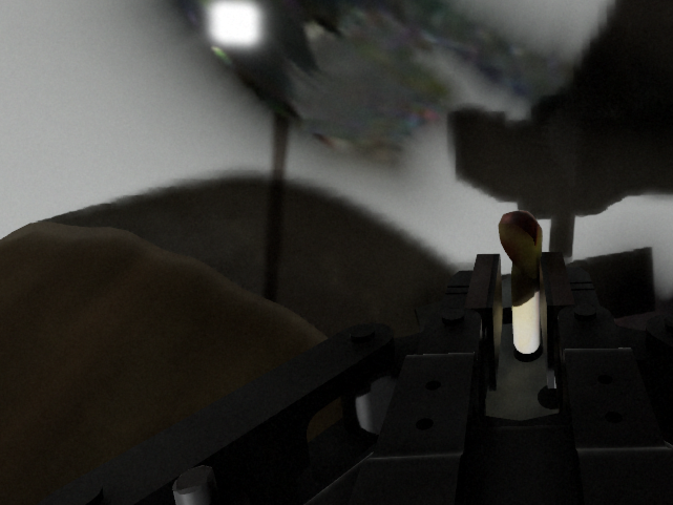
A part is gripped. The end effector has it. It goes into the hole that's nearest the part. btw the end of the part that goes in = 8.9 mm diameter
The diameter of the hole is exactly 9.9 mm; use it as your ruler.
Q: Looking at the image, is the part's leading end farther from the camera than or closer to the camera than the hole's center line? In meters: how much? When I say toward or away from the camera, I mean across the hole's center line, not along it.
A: Farther, 0.001 m
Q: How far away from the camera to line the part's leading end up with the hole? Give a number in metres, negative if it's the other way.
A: -0.001
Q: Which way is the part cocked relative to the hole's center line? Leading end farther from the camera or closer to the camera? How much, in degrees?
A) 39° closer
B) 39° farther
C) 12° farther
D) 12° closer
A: C
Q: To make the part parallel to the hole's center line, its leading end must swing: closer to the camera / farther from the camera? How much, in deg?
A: Closer, 12°
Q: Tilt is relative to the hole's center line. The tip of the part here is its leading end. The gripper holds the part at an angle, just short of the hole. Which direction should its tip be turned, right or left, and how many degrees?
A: Right, 5 degrees
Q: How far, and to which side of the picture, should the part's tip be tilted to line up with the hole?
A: 5° to the right
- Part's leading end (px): (527, 344)
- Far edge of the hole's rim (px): (526, 341)
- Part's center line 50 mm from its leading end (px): (523, 229)
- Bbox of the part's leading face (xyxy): [514, 334, 539, 355]
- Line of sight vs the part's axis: 38°
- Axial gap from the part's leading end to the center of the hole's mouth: 0.002 m
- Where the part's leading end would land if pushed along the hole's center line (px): (528, 350)
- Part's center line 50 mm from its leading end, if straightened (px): (505, 212)
